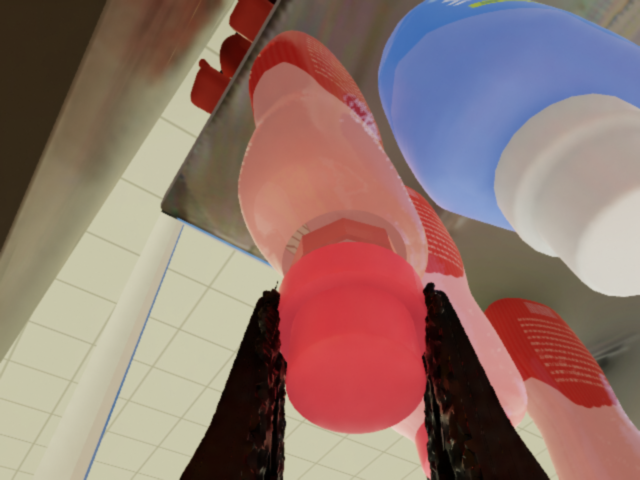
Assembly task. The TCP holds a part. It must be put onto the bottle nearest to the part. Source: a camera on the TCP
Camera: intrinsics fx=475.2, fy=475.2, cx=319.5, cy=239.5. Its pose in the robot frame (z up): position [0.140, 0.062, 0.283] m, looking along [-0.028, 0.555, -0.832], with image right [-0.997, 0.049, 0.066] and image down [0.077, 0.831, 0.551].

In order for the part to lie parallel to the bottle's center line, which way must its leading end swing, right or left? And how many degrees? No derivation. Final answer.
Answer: left, 4 degrees

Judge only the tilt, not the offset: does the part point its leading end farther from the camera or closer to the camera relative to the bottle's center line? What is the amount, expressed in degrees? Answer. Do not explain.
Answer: farther, 5 degrees

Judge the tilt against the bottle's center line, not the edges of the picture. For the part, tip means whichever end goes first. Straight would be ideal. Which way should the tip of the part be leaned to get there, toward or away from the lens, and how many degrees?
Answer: Toward the lens, 5°

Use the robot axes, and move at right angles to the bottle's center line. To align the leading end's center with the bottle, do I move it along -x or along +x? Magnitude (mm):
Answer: 0 mm

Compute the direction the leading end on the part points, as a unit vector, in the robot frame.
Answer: [-0.08, 0.09, -0.99]

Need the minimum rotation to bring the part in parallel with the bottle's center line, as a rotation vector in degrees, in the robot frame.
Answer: [-5, -5, 0]

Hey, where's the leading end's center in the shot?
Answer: (350,306)

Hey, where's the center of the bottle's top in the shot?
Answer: (348,283)

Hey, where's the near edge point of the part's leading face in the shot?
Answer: (339,242)

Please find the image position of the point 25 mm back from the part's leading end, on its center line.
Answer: (355,382)

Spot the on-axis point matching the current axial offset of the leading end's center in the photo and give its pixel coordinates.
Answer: (352,305)

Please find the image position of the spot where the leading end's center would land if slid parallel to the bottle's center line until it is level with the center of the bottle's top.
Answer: (346,283)

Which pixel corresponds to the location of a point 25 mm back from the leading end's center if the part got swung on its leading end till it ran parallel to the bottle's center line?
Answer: (365,389)
